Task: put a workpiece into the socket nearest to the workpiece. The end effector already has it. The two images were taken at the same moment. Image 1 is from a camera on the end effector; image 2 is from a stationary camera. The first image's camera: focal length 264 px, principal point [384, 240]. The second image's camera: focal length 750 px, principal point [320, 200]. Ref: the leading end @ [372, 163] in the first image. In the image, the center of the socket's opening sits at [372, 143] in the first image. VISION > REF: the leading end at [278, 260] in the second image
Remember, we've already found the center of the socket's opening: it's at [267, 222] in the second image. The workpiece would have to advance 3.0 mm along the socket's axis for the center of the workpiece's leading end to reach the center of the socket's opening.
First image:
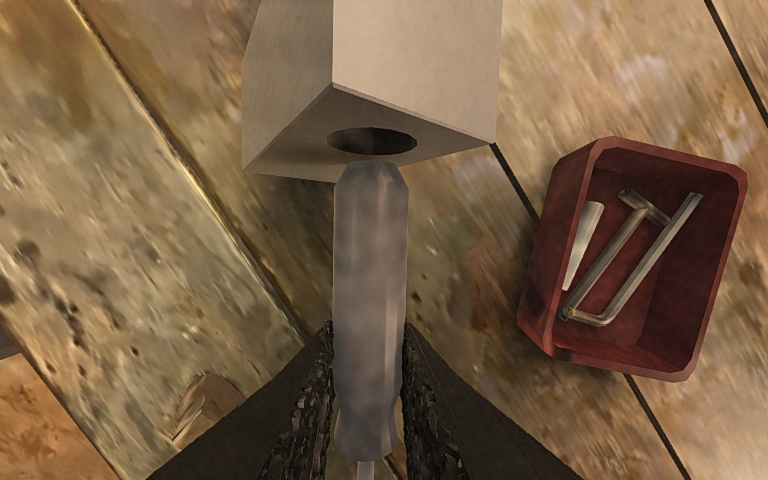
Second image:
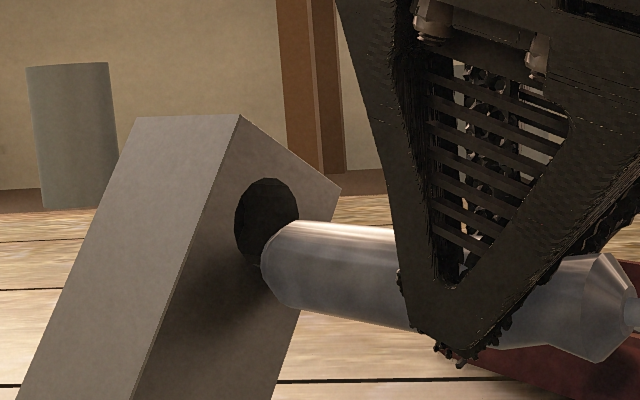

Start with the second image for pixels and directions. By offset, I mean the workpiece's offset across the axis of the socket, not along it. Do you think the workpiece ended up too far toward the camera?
No
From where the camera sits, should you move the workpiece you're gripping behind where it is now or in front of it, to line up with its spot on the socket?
In front
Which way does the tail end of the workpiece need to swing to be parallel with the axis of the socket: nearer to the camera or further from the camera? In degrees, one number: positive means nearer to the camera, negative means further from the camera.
0
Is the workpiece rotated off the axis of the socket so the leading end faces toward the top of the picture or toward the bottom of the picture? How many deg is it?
0°
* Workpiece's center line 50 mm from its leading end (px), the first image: [369, 317]
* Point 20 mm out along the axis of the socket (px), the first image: [370, 215]
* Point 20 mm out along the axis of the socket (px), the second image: [321, 228]
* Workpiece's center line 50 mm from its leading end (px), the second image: [431, 282]
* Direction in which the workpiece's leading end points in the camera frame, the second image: [-0.75, -0.05, 0.66]
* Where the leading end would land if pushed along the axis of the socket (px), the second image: [271, 259]
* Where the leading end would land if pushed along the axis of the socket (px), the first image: [372, 153]
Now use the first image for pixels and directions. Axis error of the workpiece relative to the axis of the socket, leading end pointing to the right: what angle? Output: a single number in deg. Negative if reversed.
0
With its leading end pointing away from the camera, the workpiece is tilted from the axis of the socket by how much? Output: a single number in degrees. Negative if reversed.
0
